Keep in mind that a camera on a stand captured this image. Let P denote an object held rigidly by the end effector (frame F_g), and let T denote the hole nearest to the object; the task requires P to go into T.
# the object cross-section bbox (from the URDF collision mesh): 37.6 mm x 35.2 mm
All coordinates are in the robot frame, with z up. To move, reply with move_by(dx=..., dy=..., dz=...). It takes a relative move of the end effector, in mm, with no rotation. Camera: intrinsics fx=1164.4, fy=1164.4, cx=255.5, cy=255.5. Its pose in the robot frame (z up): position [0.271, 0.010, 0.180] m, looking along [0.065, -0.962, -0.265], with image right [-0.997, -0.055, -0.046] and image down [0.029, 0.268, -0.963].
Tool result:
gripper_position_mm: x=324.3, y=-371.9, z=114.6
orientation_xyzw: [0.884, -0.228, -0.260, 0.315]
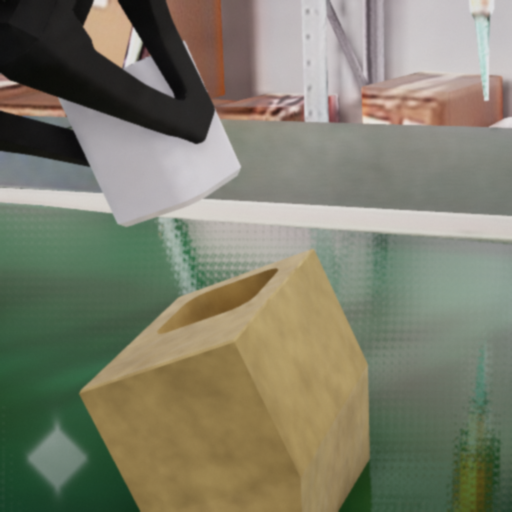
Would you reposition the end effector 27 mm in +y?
move_by(dx=0.0, dy=27.0, dz=0.0)
